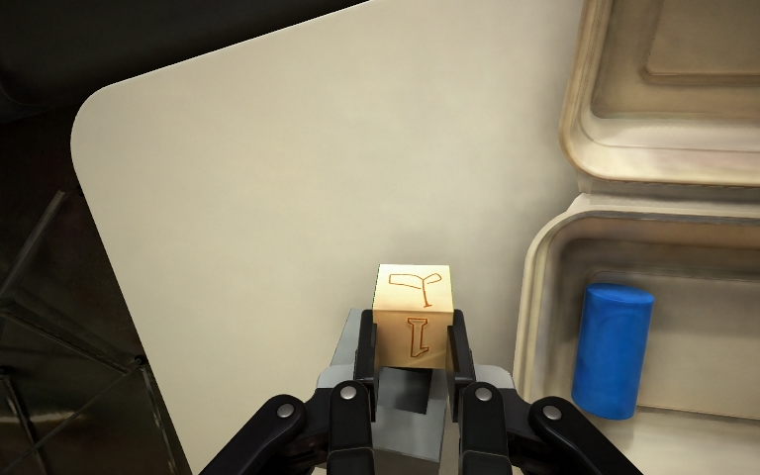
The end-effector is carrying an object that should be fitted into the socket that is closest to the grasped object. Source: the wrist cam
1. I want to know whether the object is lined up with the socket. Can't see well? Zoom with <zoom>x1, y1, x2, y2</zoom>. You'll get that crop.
<zoom>340, 240, 540, 440</zoom>
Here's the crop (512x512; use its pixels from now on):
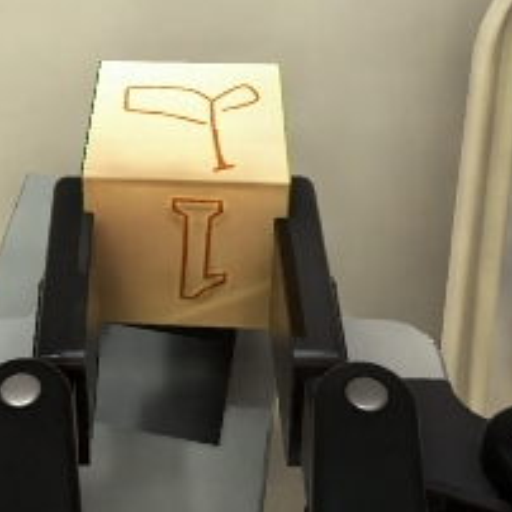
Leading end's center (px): x=187, y=259
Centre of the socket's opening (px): x=145, y=348
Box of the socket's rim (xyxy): [38, 264, 243, 446]
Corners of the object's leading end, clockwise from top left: x=106, y=197, x=273, y=202, x=281, y=332, x=89, y=323
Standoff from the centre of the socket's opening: 0.0213 m
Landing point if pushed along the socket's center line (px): x=187, y=333
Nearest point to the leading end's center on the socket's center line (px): x=142, y=275

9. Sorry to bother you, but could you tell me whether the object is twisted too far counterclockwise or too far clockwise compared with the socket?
Counterclockwise

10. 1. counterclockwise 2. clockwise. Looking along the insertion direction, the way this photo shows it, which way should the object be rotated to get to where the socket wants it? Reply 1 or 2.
2

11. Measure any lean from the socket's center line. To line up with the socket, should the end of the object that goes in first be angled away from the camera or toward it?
away

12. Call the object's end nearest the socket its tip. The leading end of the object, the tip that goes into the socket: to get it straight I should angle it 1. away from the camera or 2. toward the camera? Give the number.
1

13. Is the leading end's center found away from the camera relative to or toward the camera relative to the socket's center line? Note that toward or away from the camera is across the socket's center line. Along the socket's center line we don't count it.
Away
